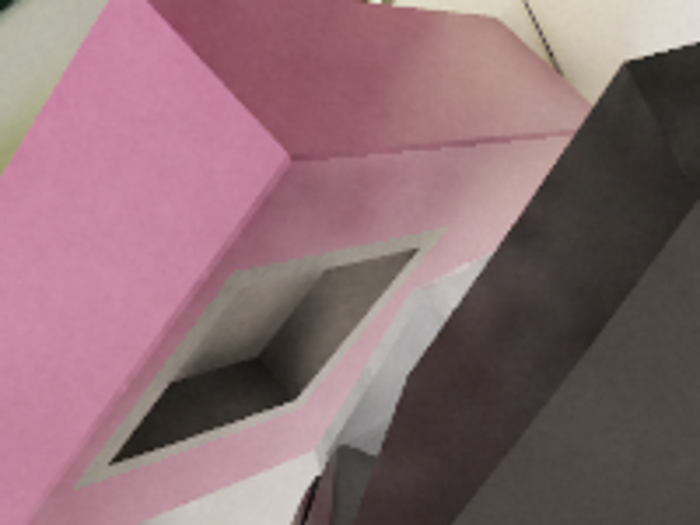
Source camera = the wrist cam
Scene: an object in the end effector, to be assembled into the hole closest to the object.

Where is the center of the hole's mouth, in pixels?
[272, 352]
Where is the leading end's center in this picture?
[454, 323]
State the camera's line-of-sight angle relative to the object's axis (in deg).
76°
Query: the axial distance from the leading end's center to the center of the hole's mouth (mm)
15 mm
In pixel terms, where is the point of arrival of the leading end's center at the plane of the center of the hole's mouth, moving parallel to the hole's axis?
[388, 255]
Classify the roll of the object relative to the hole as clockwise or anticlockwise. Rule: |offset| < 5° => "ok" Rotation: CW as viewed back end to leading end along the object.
Anticlockwise
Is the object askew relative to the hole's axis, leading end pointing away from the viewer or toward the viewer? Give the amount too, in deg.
Away, 2°
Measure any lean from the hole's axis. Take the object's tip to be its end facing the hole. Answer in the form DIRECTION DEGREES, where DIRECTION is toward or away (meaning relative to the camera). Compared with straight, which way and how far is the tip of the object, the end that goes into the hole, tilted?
away 2
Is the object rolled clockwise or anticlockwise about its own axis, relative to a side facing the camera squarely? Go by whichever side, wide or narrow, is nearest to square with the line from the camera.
Anticlockwise
